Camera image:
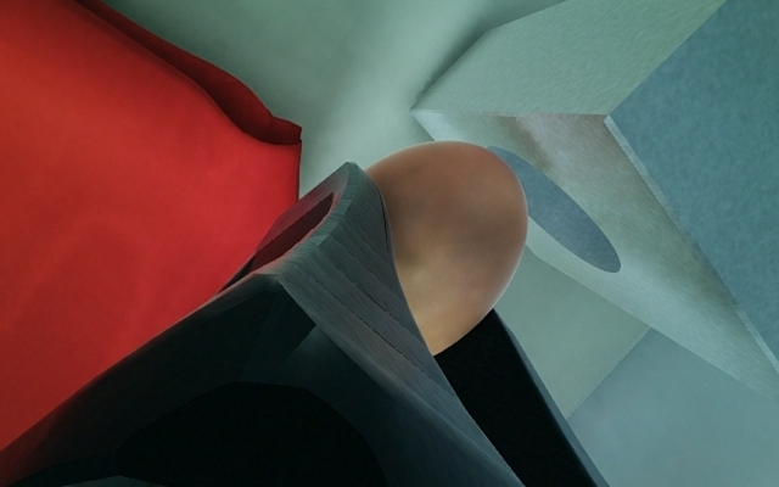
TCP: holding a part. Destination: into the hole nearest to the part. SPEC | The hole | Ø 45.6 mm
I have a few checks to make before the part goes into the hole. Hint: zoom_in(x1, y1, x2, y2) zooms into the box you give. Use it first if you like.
zoom_in(290, 0, 730, 440)
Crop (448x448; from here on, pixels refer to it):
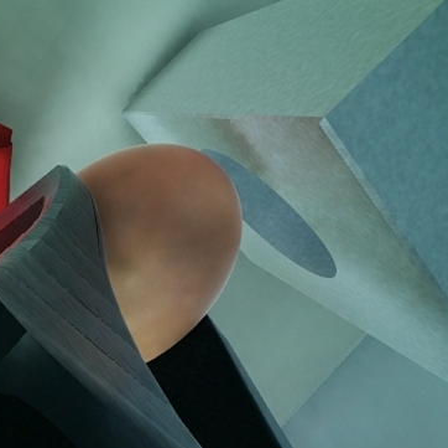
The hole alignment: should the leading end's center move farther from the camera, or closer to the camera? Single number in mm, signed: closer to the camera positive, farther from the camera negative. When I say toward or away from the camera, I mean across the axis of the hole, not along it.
-23
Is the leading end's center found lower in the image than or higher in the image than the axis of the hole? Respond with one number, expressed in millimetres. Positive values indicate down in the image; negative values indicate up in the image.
-14
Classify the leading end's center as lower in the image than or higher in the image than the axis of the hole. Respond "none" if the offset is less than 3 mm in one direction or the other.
higher
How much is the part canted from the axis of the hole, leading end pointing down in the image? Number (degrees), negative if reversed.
1
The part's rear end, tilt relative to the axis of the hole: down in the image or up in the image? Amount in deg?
up, 1°
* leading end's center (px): [220, 168]
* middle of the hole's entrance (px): [262, 214]
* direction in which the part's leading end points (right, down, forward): [0.73, -0.68, -0.07]
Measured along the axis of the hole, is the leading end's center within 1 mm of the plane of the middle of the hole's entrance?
no
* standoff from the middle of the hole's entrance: 4 mm
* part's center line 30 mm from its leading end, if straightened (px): [118, 268]
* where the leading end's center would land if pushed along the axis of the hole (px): [235, 153]
